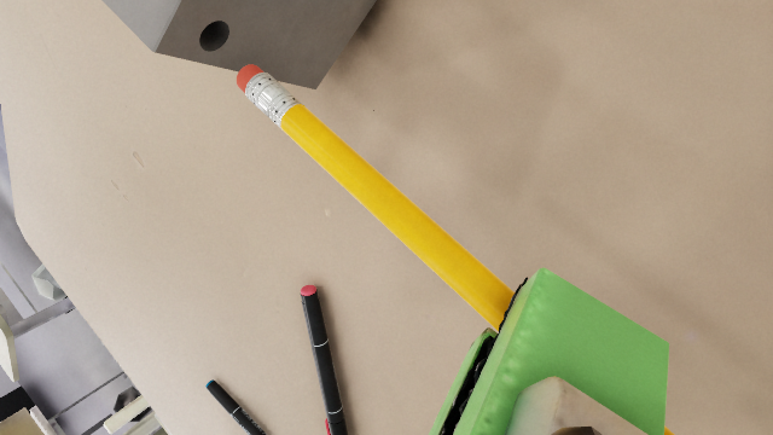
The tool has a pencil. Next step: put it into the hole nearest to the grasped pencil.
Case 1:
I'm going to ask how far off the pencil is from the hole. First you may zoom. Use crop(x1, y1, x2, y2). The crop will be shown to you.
crop(160, 0, 380, 220)
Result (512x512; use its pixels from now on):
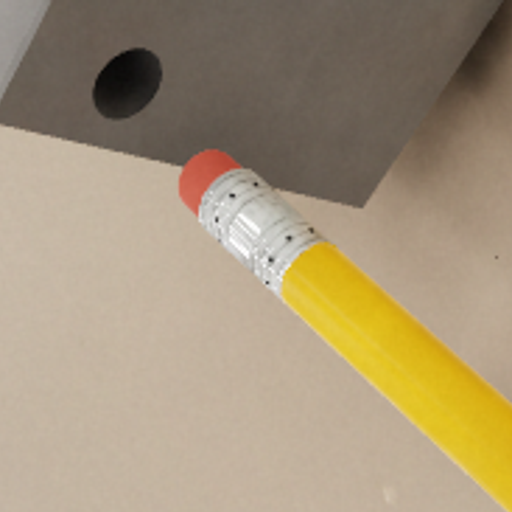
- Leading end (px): x=202, y=176
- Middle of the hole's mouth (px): x=128, y=84
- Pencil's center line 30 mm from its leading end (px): x=404, y=361
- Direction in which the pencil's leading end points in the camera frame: [-0.70, -0.65, 0.30]
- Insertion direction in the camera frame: [-0.70, -0.69, 0.18]
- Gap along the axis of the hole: 16.0 mm
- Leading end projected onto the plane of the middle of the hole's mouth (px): x=100, y=76
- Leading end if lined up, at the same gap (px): x=227, y=181
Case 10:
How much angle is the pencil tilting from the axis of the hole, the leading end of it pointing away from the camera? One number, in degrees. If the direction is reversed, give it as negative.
7
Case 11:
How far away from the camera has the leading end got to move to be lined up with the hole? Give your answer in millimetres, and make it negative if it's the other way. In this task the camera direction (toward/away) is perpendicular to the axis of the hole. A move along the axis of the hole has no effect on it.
3.7
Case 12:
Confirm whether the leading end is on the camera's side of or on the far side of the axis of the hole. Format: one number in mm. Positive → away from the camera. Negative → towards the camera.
-3.7
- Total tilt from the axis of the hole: 7°
